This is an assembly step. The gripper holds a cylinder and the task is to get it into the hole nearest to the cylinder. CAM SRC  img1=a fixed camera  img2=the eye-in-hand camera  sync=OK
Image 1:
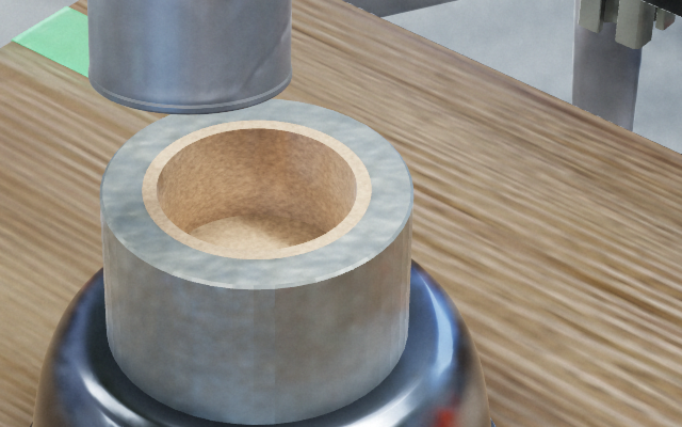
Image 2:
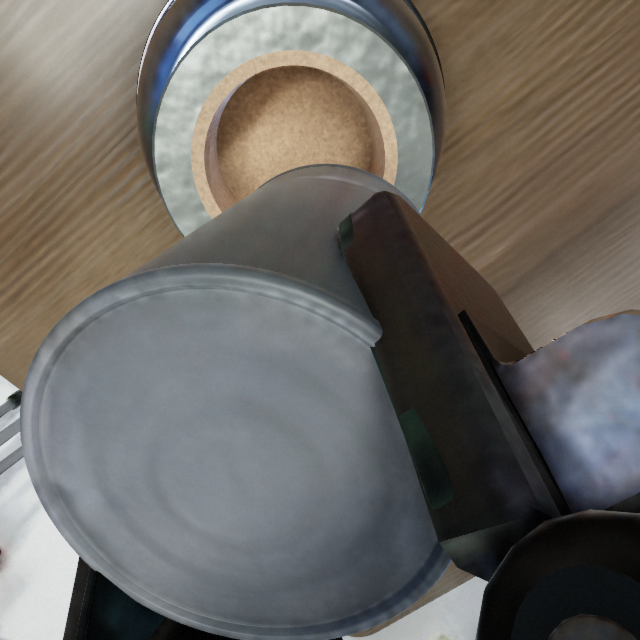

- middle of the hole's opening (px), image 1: [256, 187]
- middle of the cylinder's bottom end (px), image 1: [190, 76]
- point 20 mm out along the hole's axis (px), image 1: [256, 113]
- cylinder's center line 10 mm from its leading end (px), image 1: [190, 31]
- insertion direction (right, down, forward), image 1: [-0.02, 0.79, 0.61]
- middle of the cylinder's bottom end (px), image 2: [328, 273]
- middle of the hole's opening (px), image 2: [295, 164]
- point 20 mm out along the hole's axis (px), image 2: [296, 181]
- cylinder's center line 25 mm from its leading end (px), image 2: [305, 323]
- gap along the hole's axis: 35.7 mm
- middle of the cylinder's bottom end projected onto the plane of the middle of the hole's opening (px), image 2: [319, 224]
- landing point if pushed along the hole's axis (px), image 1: [193, 211]
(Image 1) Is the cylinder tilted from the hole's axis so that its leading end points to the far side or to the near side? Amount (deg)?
12° to the near side
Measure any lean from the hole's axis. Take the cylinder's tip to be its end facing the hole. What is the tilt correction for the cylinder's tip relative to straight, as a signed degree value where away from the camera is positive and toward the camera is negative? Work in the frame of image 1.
+12°
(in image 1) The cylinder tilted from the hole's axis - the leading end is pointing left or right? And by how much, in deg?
0°
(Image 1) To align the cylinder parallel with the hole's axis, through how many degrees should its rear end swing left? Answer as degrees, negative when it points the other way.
0
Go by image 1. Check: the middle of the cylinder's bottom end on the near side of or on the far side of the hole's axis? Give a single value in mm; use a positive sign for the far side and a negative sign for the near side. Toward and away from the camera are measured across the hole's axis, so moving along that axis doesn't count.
-8.2
